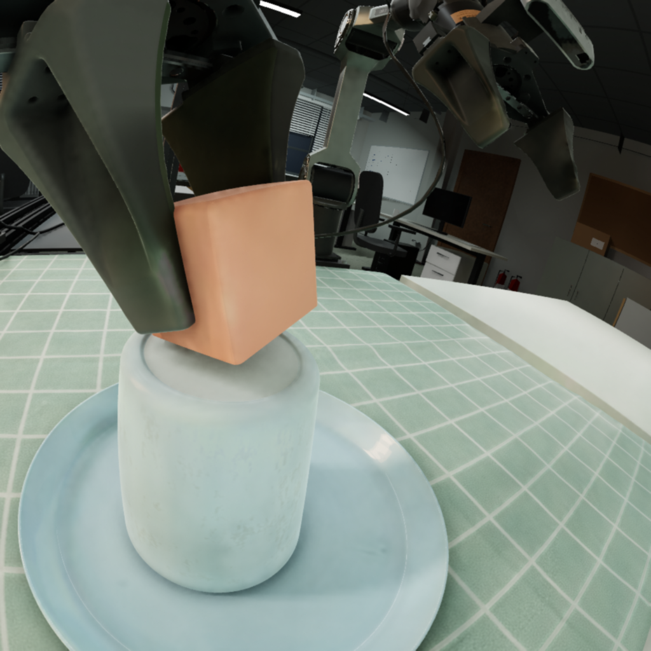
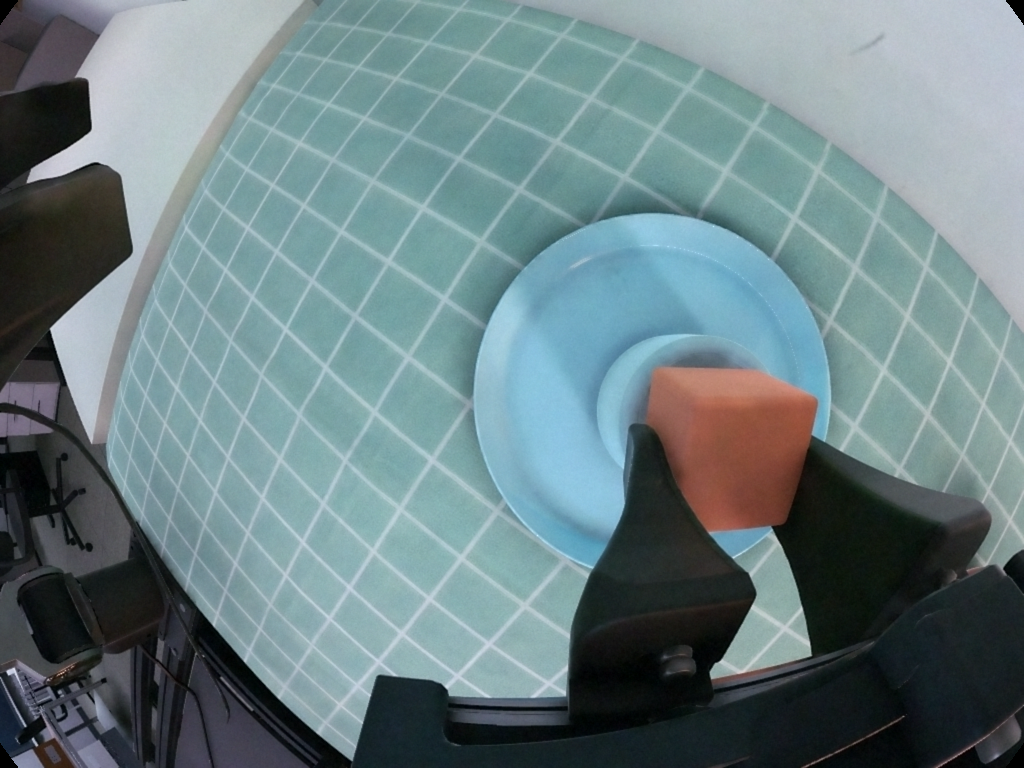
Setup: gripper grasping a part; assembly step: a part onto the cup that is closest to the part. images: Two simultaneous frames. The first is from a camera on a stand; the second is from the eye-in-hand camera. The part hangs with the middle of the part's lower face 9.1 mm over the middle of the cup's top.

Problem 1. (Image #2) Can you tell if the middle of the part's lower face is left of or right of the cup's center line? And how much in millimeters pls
3.6 mm left
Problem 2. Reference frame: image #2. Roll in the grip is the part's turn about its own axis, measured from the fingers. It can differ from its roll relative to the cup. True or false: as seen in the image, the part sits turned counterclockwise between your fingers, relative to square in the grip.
False
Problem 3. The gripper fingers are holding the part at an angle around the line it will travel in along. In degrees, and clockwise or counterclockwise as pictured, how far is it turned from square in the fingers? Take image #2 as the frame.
5 degrees, clockwise
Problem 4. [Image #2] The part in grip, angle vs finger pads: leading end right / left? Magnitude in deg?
0°
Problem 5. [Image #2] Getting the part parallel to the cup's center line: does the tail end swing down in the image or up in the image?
up
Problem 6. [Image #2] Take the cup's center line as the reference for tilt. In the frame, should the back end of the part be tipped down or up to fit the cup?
up
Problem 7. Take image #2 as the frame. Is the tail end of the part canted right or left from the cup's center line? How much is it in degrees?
9° right
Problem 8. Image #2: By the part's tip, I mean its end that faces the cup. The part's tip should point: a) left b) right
b
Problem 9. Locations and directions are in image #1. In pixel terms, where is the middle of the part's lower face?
[234, 318]
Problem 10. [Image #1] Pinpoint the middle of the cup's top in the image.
[221, 351]
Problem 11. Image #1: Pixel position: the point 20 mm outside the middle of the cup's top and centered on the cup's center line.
[230, 282]
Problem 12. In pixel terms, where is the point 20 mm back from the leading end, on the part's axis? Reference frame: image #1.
[222, 246]
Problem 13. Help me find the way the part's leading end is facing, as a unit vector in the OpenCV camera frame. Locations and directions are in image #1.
[0.06, 0.90, 0.44]
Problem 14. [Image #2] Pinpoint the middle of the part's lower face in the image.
[700, 425]
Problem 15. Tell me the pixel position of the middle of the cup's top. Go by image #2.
[705, 423]
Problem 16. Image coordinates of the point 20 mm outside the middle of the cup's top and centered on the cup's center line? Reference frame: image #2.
[720, 429]
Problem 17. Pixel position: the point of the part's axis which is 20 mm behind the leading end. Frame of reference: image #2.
[726, 450]
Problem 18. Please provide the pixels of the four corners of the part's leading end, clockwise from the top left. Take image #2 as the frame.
[650, 364], [760, 370], [740, 478], [637, 479]
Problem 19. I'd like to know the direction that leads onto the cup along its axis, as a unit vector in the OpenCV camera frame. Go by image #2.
[0.23, 0.01, 0.97]
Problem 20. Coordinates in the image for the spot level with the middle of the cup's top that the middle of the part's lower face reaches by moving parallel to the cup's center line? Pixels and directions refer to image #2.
[694, 422]
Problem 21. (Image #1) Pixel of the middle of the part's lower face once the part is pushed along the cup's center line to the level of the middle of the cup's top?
[231, 347]
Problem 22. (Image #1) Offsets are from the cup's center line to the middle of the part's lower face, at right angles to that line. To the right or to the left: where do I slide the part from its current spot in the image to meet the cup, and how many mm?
To the left, 2.4 mm
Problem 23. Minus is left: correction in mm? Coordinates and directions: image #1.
-2.4 mm
